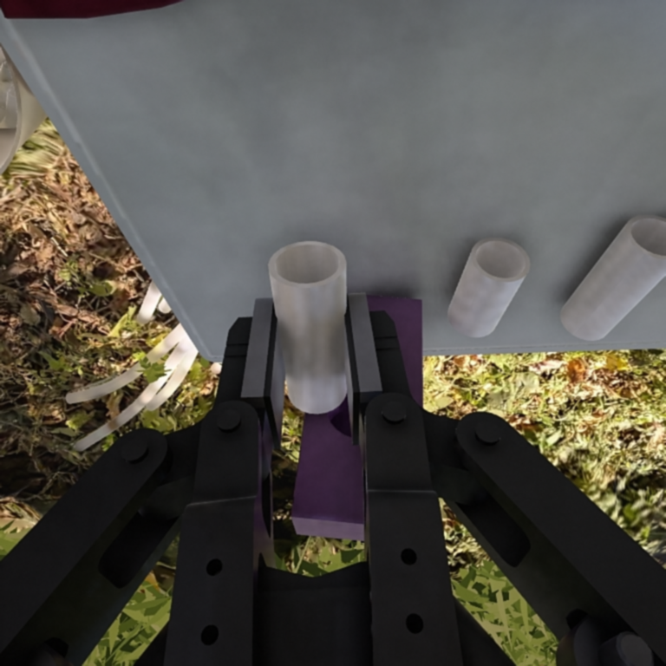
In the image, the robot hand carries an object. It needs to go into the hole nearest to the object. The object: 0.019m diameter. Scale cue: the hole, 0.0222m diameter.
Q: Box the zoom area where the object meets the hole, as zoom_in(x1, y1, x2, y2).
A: zoom_in(190, 280, 430, 520)
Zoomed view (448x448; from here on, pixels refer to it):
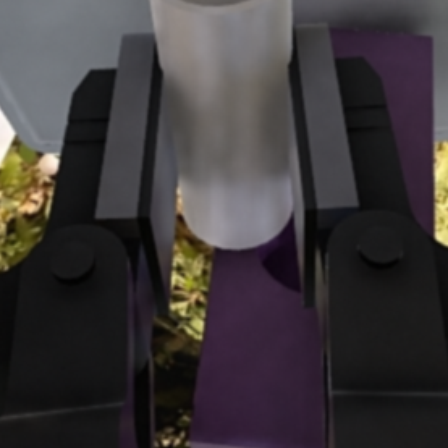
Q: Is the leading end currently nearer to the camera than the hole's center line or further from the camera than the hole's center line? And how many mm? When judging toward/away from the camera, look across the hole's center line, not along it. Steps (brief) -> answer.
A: Leading end at x=237, y=203, hole at x=316, y=234
Gap along the axis ≈ 5.3 mm
Pushed straight in, it lands at x=237, y=216
Its miss has a component of 12.5 px further from the camera
Scale that way ≈ 5.23 px/mm
Offset = 12.5 / 5.23 = 2.4 mm
=> Further, 2.4 mm
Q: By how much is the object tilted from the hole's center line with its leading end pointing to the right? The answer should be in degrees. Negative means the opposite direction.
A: 3
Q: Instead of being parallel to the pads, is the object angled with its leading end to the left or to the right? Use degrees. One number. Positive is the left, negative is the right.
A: 0
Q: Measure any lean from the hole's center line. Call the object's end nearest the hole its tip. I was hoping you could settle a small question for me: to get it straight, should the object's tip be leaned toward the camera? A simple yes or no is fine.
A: No
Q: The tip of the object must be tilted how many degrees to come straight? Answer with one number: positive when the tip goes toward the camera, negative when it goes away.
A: -13°
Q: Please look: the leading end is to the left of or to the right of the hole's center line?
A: Left
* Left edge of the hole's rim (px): x=253, y=229
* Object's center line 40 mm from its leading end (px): x=223, y=26
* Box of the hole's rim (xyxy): [253, 177, 379, 295]
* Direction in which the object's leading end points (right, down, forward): [0.03, 0.71, 0.71]
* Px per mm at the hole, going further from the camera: 5.3
